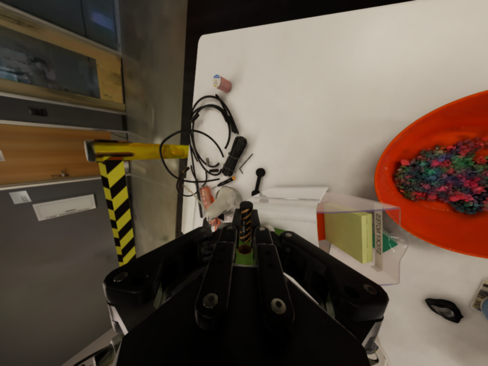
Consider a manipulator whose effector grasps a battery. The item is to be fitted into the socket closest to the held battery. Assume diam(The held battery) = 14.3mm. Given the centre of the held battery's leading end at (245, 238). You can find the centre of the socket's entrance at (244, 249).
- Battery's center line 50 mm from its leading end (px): (246, 204)
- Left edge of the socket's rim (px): (238, 249)
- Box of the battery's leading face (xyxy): [239, 234, 250, 243]
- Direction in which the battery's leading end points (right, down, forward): [-0.02, 0.90, 0.44]
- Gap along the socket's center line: 11.3 mm
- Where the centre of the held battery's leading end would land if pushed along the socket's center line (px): (244, 247)
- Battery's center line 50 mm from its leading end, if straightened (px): (246, 199)

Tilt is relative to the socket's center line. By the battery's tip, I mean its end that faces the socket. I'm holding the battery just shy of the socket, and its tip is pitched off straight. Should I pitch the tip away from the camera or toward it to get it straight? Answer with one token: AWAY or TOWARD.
TOWARD

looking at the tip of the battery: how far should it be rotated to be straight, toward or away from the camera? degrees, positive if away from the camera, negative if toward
-12.8°

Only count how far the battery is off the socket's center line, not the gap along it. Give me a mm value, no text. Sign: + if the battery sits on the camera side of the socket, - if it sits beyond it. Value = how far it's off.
-4.1
